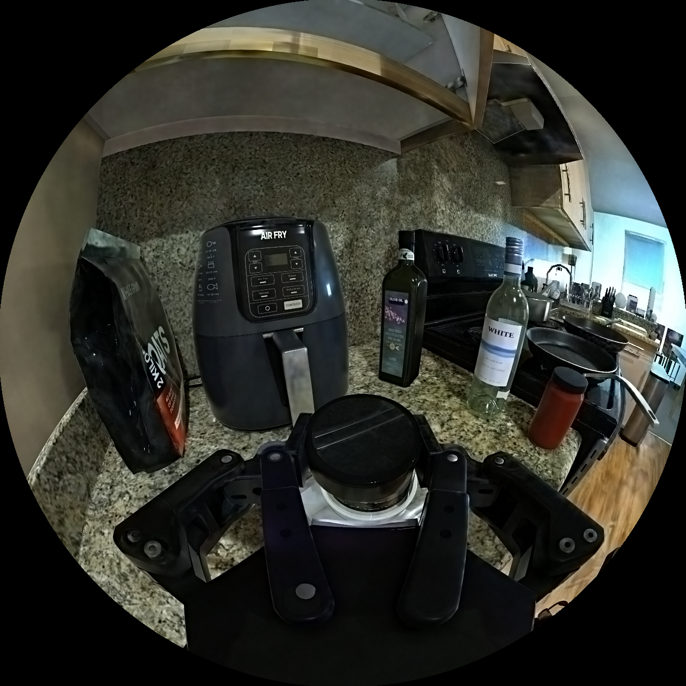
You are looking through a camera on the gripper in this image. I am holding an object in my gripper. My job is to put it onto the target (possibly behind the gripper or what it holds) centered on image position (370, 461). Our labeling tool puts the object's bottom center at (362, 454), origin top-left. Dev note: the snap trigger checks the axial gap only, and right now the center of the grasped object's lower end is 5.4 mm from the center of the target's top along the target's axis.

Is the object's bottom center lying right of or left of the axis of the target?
Left
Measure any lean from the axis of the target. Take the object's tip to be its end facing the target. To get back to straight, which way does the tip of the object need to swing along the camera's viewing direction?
Toward the camera
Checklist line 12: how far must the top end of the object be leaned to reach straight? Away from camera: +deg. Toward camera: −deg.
7°
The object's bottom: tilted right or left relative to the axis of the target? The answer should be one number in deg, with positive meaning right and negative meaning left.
-1
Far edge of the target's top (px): (372, 430)
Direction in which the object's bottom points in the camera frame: [0.02, 0.87, 0.49]
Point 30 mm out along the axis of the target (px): (374, 418)
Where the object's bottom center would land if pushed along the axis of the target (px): (361, 461)
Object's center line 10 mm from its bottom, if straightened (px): (362, 441)
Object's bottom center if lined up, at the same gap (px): (371, 454)
